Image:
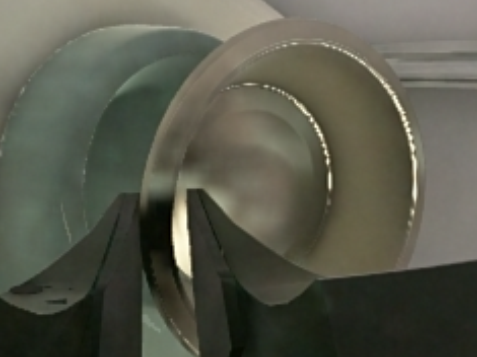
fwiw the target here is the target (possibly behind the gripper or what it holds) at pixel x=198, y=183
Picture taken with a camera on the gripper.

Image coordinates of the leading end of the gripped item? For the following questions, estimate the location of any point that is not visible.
[251, 192]

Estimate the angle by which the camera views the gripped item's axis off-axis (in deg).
35°

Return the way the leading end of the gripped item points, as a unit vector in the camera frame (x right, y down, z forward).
[-0.43, -0.11, 0.90]

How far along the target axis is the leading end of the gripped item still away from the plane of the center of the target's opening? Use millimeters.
32.9 mm

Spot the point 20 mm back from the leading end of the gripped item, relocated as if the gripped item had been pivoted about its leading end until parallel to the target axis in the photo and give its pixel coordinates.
[289, 198]

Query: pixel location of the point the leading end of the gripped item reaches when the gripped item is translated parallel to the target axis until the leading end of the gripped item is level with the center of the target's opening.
[200, 183]

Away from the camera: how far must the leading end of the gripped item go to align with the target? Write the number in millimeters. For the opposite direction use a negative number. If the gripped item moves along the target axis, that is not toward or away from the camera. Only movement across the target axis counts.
-0.8

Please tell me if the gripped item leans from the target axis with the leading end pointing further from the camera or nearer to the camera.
further

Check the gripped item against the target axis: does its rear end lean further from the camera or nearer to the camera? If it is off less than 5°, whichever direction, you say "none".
nearer

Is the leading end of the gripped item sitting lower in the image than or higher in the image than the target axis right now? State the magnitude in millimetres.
higher, 0.3 mm

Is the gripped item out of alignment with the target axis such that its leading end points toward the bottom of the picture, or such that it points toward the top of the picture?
up

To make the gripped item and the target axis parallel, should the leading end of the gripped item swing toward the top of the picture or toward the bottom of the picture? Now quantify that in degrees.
down, 2°

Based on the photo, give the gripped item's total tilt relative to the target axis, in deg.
15°
